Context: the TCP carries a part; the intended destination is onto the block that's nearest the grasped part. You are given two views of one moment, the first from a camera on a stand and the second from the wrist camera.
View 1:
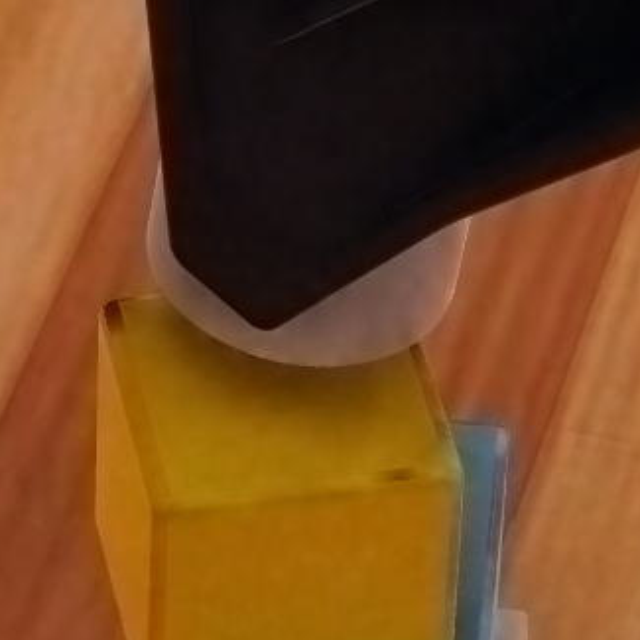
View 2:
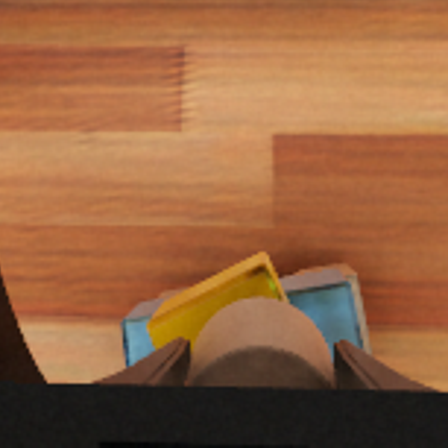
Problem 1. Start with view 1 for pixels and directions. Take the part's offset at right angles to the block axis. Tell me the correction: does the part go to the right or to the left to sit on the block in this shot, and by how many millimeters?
To the left, 1.4 millimeters

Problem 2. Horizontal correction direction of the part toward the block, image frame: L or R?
L

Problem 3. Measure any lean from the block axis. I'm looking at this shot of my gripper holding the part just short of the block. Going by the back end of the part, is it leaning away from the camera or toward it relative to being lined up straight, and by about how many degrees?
Toward the camera, 1.5°

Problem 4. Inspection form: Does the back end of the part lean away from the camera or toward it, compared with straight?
The back end leans 1.5° toward the camera.

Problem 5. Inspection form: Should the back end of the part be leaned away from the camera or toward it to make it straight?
The back end should be leaned 1.5° away from the camera.

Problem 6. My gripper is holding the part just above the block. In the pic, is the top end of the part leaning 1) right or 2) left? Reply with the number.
1

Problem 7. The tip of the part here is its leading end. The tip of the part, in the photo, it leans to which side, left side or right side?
left

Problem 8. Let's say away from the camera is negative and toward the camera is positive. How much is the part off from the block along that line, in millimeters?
-5.7 mm

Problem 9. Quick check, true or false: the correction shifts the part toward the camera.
True

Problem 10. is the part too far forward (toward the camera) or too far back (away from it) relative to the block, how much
too far back, 5.7 mm
